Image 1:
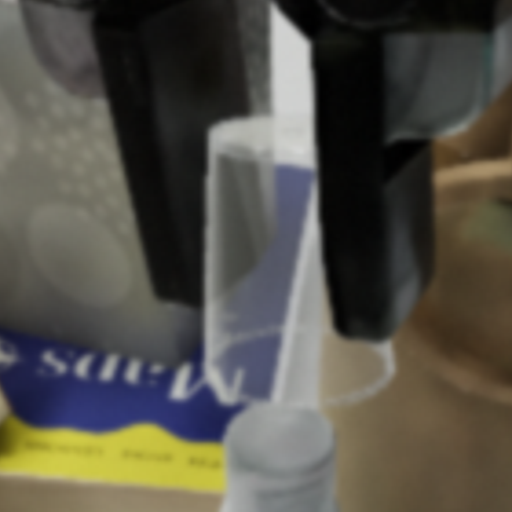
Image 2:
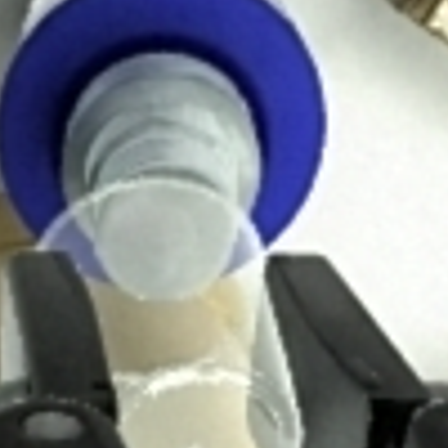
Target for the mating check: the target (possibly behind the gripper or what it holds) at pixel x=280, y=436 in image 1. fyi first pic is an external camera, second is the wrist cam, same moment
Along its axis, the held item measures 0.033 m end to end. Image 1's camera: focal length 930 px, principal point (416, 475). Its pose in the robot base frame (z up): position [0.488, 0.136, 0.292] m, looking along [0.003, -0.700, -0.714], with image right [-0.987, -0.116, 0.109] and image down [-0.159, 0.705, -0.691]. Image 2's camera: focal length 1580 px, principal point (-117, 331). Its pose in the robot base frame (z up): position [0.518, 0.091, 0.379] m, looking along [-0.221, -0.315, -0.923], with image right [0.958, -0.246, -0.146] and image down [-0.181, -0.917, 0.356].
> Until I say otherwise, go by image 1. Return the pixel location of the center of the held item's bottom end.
(299, 367)
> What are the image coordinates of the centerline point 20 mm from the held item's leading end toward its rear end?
(295, 232)
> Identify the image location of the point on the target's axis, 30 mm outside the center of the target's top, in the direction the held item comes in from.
(281, 274)
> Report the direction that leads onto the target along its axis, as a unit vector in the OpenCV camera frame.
[-0.11, 0.69, 0.71]
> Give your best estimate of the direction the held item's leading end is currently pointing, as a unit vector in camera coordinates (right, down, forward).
[-0.04, 0.85, 0.52]
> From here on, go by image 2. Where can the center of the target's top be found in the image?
(164, 236)
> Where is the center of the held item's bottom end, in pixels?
(144, 281)
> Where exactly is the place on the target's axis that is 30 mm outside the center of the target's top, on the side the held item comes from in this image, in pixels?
(169, 321)
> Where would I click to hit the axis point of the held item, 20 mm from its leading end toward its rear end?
(173, 380)
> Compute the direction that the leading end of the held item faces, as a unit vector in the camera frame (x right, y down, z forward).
[-0.01, -0.54, 0.84]
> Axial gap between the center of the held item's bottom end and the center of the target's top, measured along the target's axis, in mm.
14 mm
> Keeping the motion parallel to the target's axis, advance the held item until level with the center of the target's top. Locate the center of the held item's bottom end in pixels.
(144, 244)
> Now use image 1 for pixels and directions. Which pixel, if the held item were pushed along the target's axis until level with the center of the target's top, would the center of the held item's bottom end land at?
(298, 436)
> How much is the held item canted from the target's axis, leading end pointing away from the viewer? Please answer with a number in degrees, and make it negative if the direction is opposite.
-15
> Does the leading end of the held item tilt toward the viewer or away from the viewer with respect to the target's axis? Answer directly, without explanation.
Toward
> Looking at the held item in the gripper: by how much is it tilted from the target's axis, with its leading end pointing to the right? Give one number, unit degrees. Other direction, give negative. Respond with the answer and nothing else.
3
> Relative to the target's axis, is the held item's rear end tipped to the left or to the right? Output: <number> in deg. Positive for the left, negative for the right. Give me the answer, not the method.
3
